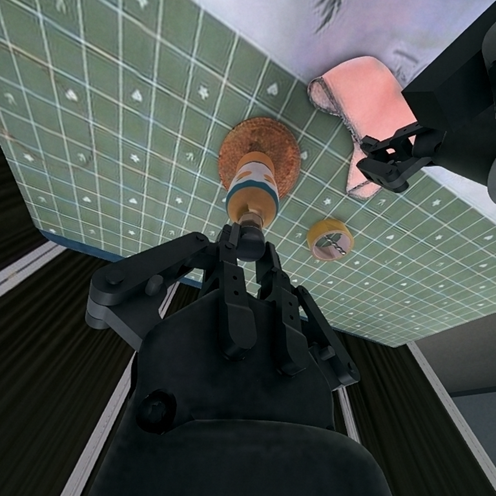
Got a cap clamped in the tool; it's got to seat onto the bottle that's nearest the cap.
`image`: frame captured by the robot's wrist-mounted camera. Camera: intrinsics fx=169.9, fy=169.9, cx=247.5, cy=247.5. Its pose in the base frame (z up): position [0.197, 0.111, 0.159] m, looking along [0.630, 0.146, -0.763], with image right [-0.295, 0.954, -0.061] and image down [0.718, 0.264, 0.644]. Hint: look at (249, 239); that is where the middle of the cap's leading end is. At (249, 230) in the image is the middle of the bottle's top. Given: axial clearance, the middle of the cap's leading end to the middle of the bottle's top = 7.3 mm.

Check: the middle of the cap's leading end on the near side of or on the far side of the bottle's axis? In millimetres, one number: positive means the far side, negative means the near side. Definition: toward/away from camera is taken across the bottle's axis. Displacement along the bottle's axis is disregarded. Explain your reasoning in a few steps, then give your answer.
Leading end at (249, 239), bottle at (249, 230)
Gap along the axis ≈ 7.3 mm
Pushed straight on, it lands at (249, 234)
Its miss has a component of 4.0 px to the far side
Scale that way ≈ 0.85 px/mm
Offset = 4.0 / 0.85 = 4.7 mm
=> 4.7
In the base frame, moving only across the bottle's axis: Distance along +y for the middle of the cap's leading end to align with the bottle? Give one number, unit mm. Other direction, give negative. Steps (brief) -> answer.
Move right ≈ -0.1 mm, along [-0.23, 0.97, 0.00]
Move to the far side ≈ -4.8 mm, along [0.97, 0.23, 0.00]
y: -0.1 × 0.97 + -4.8 × 0.23 = -1.2 mm
=> -1.2
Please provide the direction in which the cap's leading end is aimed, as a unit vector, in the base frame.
[0.07, 0.02, -1.00]
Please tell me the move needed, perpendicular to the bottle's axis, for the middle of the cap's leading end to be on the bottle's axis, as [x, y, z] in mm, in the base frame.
[-4.6, -1.2, 0.0]
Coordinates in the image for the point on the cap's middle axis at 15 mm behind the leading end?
(248, 248)
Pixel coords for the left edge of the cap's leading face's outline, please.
(233, 237)
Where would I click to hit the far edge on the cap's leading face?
(247, 251)
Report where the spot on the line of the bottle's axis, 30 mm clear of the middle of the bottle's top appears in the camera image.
(247, 250)
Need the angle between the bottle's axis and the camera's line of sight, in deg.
34°
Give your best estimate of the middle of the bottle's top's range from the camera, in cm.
16.4 cm
